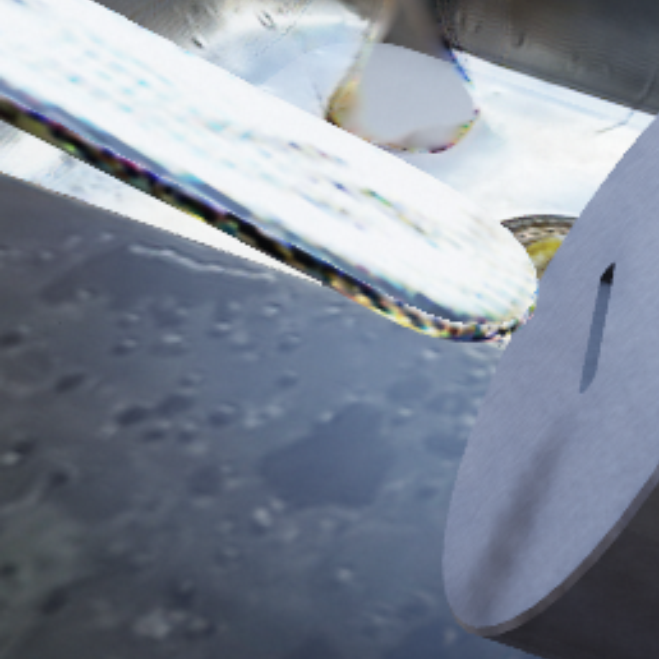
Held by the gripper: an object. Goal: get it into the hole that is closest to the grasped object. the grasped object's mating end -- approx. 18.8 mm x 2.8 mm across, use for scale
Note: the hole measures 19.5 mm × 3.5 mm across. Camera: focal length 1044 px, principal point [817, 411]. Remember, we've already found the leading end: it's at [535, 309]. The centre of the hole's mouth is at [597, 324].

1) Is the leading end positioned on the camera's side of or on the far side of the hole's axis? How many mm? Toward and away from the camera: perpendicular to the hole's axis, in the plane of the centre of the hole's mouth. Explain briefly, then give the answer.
Leading end at [535, 309], hole at [597, 324]
Gap along the axis ≈ 7.8 mm
Pushed straight in, it lands at [601, 344]
Its miss has a component of 12.9 px towards the camera
Scale that way ≈ 2.79 px/mm
Offset = 12.9 / 2.79 = 4.6 mm
Answer: camera's side, 4.6 mm
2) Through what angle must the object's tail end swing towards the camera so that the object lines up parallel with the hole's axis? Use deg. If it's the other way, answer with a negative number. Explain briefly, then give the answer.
If it were straight, the object would be seen about 77° from end-on
It's seen about 82° from end-on
Its tail end leans 82 - 77 = 5° away from the camera, so its leading end points towards the camera
Answer: 5
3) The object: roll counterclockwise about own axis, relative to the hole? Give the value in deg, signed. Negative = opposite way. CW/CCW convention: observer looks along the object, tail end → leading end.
-1
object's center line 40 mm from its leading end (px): [108, 86]
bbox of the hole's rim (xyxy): [578, 262, 614, 393]
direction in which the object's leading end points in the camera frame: [0.80, 0.44, 0.41]
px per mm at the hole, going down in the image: 9.2
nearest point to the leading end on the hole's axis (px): [533, 290]
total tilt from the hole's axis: 5°
